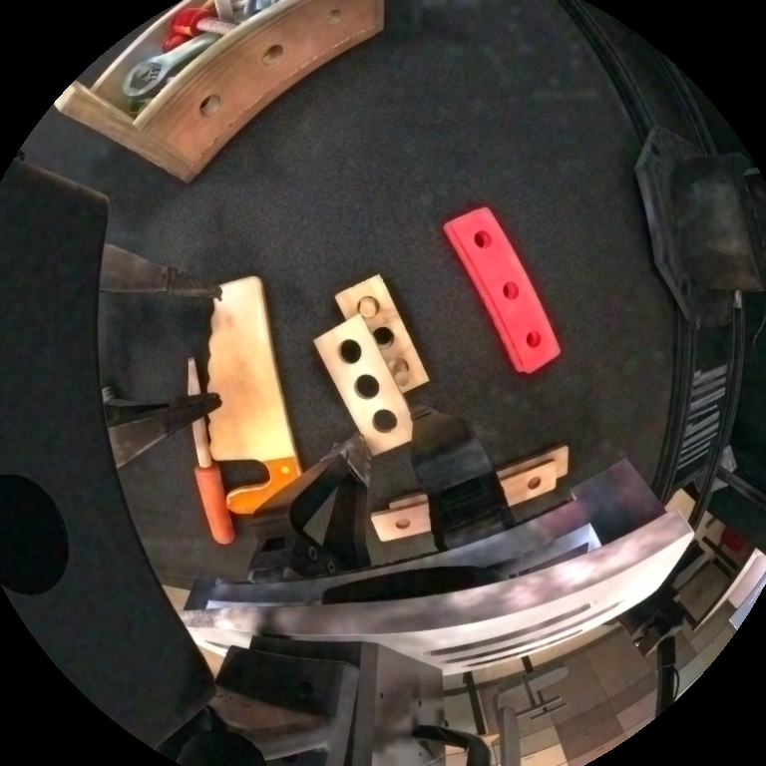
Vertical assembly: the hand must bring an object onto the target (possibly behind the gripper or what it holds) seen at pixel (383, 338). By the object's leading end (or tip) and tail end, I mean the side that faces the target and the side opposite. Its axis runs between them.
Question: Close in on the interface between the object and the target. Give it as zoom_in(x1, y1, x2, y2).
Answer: zoom_in(260, 220, 600, 560)
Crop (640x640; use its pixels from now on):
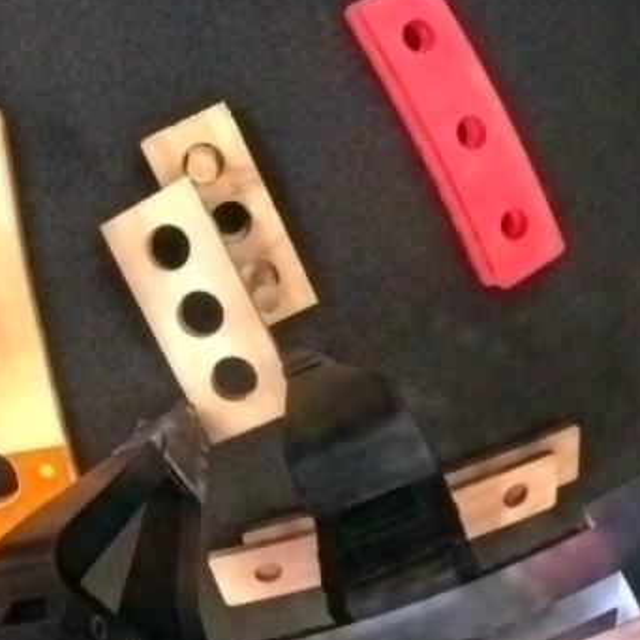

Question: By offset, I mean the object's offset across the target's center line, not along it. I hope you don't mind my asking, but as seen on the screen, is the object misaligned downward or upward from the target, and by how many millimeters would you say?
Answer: Downward, 22.4 mm

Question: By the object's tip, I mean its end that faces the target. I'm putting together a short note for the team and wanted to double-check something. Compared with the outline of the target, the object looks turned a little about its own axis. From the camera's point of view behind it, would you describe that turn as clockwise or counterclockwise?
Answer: Counterclockwise

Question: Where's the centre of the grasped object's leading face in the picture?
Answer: (204, 312)

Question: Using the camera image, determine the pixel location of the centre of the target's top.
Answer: (231, 223)

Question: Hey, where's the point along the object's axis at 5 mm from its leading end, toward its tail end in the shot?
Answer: (200, 316)

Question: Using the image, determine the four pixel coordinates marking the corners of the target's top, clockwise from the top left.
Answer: (138, 142), (224, 100), (319, 302), (236, 341)

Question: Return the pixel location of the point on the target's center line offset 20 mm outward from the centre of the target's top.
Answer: (233, 230)

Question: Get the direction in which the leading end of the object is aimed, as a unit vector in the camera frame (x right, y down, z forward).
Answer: [0.18, -0.19, 0.97]

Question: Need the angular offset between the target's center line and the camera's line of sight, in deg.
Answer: 6°

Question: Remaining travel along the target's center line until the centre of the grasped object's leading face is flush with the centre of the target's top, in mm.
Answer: Hard to tell from nearly end-on: probably 7 to 25 mm. A side view would settle it.

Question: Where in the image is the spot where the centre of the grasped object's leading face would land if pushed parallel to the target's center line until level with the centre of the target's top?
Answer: (205, 295)
